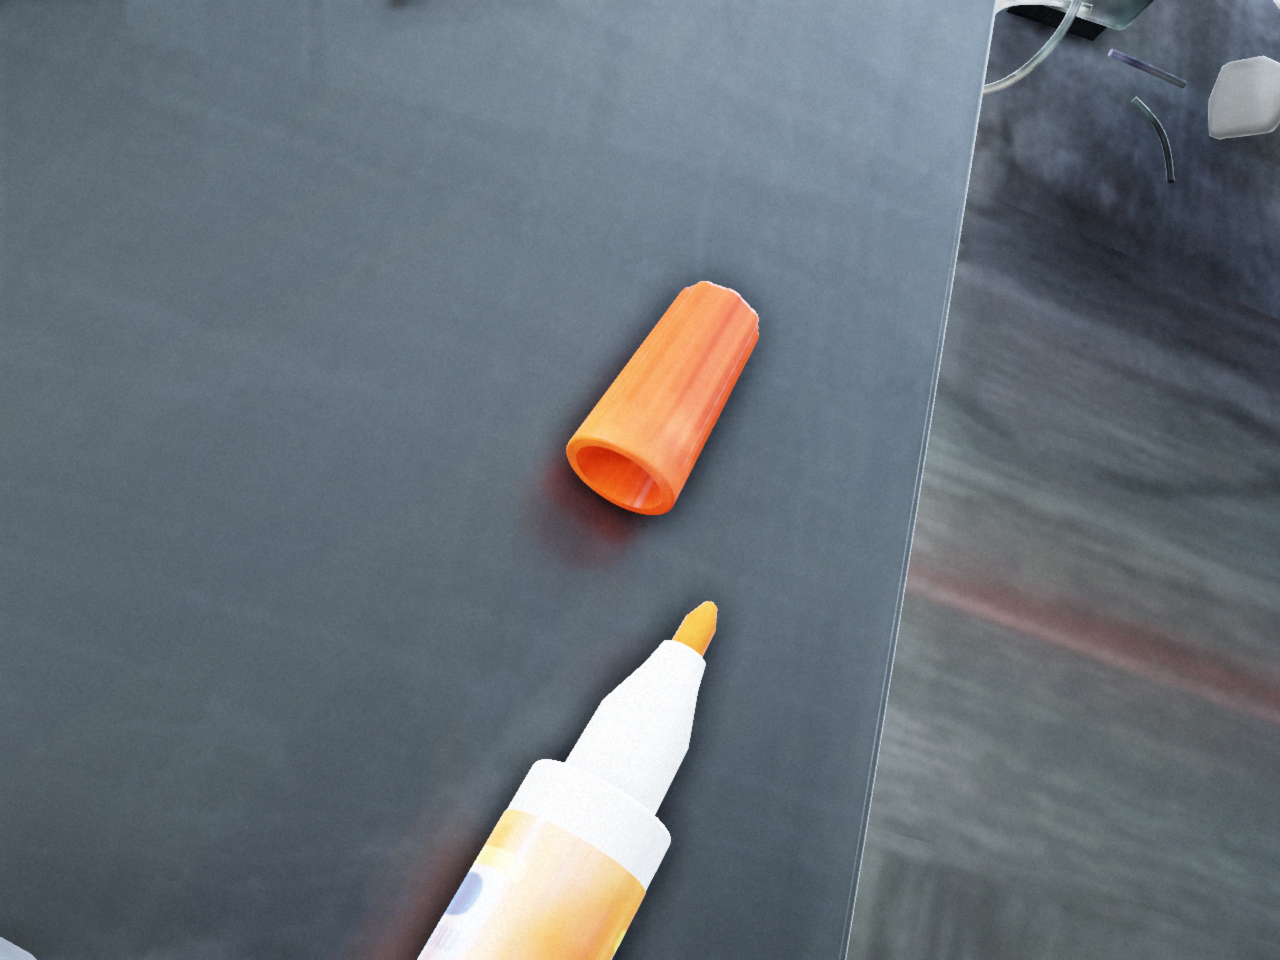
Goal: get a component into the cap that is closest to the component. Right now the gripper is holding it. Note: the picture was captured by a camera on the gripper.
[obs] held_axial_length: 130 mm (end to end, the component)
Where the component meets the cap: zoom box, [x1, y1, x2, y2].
[460, 250, 1110, 900]
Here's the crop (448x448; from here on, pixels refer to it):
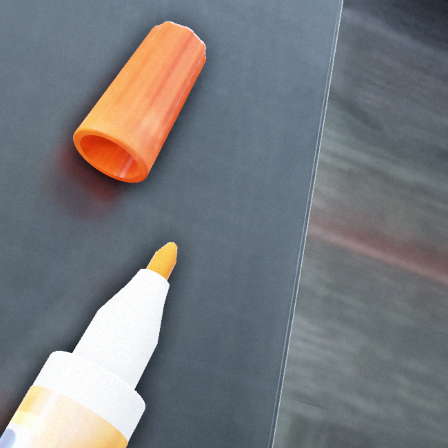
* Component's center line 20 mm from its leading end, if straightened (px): x=115, y=350
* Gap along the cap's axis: 9 mm
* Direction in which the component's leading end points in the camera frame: [0.47, -0.76, 0.45]
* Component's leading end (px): x=174, y=242
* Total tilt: 1 degree
